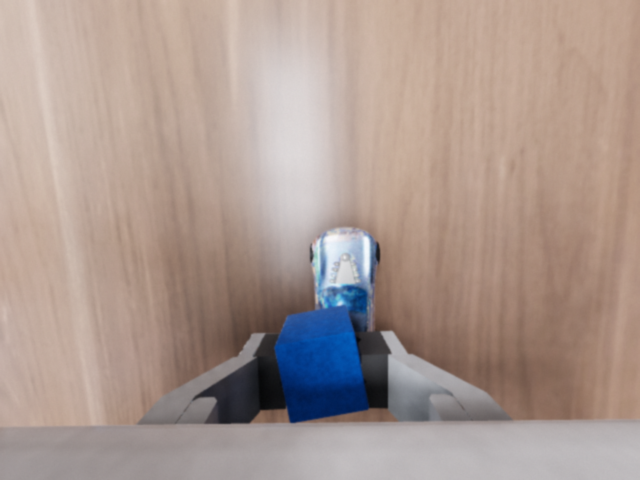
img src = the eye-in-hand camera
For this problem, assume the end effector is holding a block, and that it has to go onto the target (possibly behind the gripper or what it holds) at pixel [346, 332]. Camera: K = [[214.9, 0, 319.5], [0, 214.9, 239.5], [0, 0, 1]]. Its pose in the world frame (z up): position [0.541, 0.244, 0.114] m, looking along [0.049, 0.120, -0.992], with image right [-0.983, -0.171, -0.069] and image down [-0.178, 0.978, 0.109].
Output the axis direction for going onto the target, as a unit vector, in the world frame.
[0.00, 0.00, -1.00]
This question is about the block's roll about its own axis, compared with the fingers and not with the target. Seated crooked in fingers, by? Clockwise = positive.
-10°
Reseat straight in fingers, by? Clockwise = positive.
+10°
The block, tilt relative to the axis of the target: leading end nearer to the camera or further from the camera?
further
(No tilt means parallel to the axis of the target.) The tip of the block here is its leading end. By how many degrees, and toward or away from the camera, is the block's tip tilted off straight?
4 degrees, away from the camera.
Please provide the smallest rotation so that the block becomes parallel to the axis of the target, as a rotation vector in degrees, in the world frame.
[-4, 3, 0]
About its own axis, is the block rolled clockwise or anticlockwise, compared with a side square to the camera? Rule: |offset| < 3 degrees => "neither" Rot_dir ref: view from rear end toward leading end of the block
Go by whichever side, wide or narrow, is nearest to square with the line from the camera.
anticlockwise
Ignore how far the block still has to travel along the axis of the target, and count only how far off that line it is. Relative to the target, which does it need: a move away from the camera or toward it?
away
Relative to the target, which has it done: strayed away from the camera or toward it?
toward
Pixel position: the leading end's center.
[322, 338]
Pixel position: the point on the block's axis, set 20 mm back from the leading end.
[321, 368]
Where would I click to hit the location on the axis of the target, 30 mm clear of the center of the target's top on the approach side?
[350, 383]
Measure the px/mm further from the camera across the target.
2.1
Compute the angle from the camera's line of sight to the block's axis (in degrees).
27 degrees
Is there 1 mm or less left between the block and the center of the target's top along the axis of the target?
no
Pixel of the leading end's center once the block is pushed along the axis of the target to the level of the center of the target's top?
[323, 328]
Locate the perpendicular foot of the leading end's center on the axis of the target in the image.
[346, 342]
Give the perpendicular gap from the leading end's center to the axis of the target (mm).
10.5 mm
